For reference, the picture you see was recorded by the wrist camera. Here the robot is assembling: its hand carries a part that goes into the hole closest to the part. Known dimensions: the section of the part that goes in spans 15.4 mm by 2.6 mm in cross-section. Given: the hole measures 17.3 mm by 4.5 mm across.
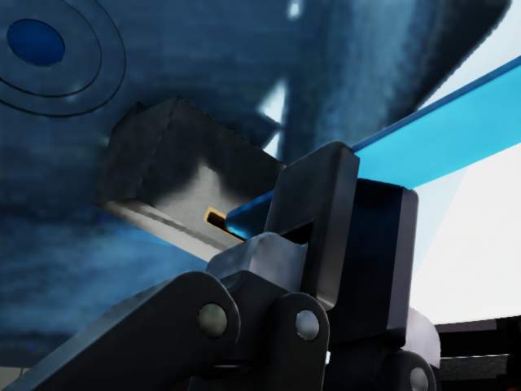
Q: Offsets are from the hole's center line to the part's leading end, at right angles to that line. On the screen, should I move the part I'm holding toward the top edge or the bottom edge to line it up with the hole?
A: top
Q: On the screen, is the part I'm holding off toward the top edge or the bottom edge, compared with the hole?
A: bottom
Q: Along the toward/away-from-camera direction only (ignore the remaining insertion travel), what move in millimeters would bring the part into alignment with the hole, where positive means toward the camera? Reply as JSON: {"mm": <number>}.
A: {"mm": -5.2}
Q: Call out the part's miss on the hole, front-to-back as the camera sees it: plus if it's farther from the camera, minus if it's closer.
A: -5.2 mm
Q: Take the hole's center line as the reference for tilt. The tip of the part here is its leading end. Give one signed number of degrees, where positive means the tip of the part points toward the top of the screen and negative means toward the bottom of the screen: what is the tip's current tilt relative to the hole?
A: -13.9
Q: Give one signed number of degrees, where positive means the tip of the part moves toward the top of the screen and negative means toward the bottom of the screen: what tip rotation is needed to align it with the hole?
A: 13.9
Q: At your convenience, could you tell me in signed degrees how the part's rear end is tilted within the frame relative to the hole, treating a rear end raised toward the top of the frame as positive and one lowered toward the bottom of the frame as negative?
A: +13.9°
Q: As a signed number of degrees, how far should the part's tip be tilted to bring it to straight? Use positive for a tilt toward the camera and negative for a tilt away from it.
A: -2.6°
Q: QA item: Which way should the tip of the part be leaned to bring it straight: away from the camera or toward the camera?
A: The tip should be leaned 2.6° away from the camera.
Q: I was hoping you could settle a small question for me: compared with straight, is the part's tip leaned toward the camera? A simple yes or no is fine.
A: Yes
